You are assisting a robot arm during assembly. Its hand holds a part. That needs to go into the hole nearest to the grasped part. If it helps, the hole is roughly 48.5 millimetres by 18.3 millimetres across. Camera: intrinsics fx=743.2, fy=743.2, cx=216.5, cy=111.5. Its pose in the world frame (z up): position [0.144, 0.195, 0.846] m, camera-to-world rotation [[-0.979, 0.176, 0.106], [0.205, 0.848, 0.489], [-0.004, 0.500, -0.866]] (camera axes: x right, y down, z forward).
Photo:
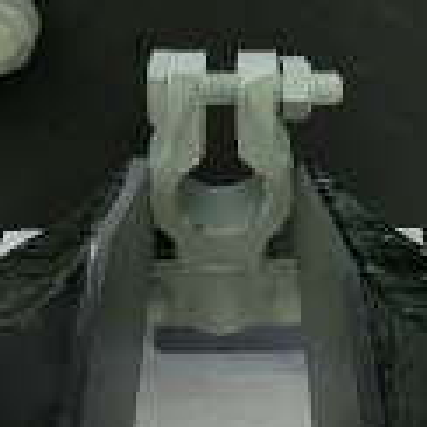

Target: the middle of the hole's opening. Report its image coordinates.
(253, 314)
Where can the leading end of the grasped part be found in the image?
(219, 306)
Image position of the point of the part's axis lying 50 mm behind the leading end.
(221, 114)
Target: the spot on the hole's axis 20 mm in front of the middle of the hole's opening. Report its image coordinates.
(255, 264)
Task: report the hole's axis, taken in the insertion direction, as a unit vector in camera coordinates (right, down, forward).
[0.01, 0.70, 0.71]
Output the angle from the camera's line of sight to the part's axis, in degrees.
43.1°
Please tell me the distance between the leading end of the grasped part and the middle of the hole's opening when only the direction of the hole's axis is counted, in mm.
4.6 mm
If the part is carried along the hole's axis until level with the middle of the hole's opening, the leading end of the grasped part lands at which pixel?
(219, 317)
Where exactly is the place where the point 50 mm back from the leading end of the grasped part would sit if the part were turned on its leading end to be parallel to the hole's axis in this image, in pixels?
(217, 155)
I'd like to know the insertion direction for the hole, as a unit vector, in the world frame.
[0.19, 0.95, -0.26]
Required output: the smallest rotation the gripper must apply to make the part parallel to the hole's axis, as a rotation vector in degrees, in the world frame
[-13, 3, 1]
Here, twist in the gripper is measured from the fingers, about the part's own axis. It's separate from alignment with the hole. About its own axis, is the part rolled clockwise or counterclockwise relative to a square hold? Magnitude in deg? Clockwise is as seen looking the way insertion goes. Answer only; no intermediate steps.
Counterclockwise, 1.1°
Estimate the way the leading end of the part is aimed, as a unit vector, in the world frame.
[0.21, 0.98, -0.04]
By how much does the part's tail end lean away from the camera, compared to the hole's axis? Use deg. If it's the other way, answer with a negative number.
13.0
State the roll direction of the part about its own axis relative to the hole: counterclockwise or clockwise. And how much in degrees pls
Counterclockwise, 0.5°
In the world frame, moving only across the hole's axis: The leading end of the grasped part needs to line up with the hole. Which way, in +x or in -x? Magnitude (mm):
-x, 7.4 mm
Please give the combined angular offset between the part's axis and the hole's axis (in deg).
13.0°
